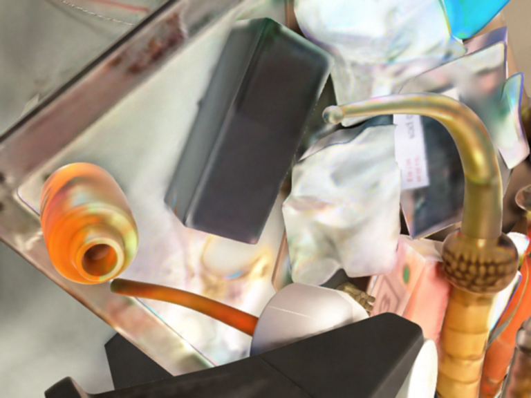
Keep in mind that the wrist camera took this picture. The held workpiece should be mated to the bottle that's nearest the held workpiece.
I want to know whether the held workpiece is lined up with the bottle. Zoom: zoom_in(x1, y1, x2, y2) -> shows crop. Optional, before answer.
zoom_in(70, 210, 180, 320)
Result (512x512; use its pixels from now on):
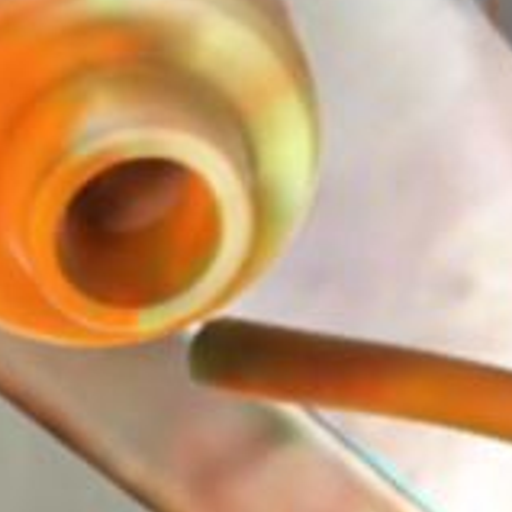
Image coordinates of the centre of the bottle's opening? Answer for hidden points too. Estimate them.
[141, 231]
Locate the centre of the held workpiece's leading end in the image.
[215, 352]
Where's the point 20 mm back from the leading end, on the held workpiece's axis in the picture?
[355, 393]
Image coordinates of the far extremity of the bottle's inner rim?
[164, 299]
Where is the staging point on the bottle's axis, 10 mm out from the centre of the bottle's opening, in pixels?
[155, 274]
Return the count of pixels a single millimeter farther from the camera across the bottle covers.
9.9
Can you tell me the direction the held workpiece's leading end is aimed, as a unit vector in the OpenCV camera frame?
[-0.79, -0.06, 0.61]
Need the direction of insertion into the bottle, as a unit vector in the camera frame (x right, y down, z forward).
[-0.43, -0.27, 0.86]
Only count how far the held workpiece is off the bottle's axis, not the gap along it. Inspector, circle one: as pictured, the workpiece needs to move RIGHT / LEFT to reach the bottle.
Left
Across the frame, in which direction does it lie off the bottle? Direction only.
right
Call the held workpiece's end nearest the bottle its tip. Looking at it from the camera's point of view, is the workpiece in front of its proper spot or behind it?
behind
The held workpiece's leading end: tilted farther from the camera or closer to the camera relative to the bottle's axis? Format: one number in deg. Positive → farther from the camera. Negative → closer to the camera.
+3
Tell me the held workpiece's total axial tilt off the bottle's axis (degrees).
28
